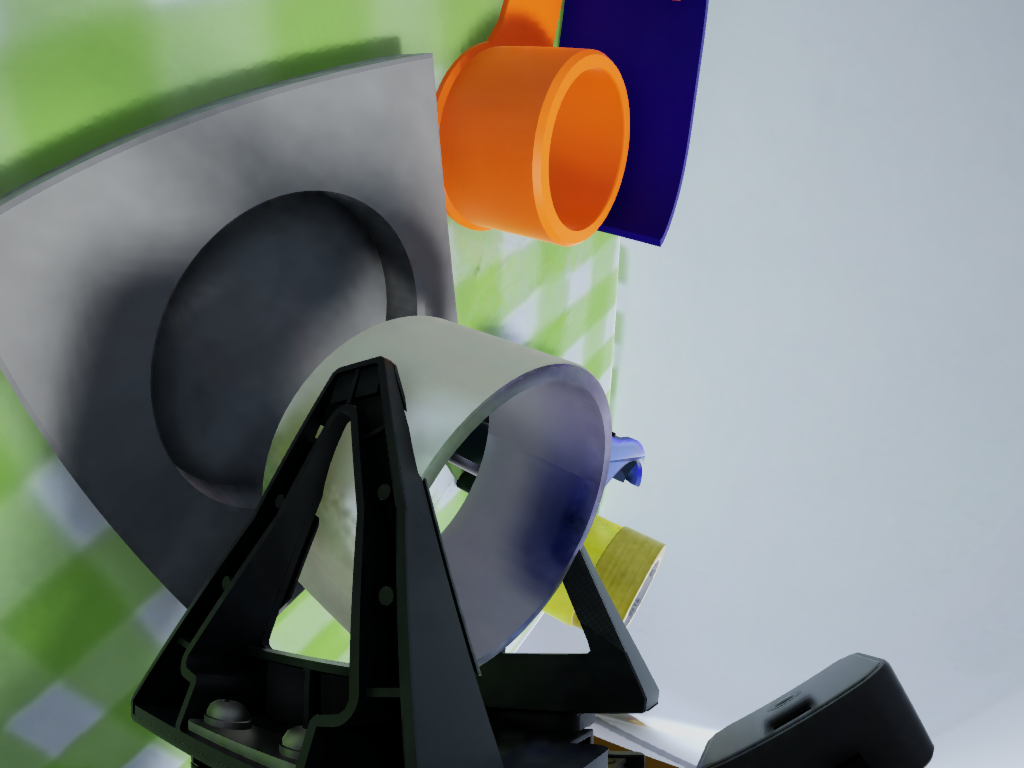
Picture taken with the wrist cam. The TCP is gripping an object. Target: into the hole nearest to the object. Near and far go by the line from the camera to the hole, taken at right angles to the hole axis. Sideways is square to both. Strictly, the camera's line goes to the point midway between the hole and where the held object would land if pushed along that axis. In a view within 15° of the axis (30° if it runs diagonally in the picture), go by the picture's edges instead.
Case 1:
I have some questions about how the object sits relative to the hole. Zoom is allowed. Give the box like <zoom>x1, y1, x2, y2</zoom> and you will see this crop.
<zoom>110, 40, 720, 650</zoom>
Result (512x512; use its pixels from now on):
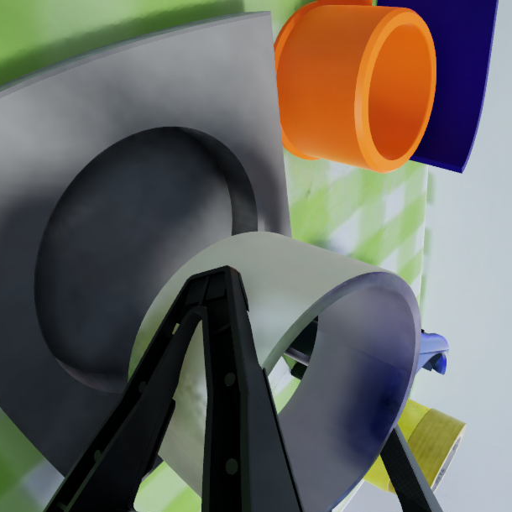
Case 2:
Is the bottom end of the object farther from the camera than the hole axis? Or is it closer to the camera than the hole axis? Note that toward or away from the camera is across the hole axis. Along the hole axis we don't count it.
Farther
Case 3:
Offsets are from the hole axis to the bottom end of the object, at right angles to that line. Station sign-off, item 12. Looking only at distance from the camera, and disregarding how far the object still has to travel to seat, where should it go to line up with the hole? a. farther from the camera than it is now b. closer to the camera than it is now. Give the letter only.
b
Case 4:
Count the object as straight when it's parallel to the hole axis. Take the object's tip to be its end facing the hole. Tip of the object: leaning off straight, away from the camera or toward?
Away
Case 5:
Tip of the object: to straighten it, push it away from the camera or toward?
Toward
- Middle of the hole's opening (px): (163, 268)
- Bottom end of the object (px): (241, 356)
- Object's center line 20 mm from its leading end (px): (283, 382)
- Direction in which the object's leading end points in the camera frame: [-0.77, -0.30, 0.57]
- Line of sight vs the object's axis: 48.3°
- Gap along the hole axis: 24.0 mm
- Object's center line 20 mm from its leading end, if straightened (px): (288, 383)
